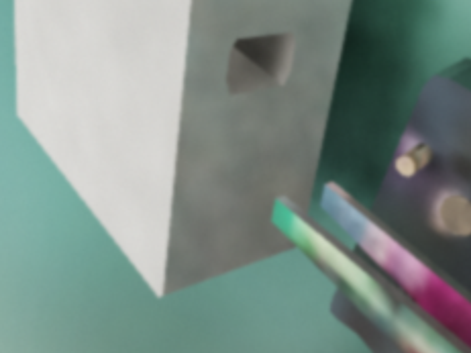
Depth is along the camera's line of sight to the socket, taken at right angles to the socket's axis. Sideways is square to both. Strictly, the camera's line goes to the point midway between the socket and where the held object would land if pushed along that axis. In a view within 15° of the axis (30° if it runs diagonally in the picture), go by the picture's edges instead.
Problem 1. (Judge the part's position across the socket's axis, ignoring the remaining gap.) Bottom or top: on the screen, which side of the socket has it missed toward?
bottom

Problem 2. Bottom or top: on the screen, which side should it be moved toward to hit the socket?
top
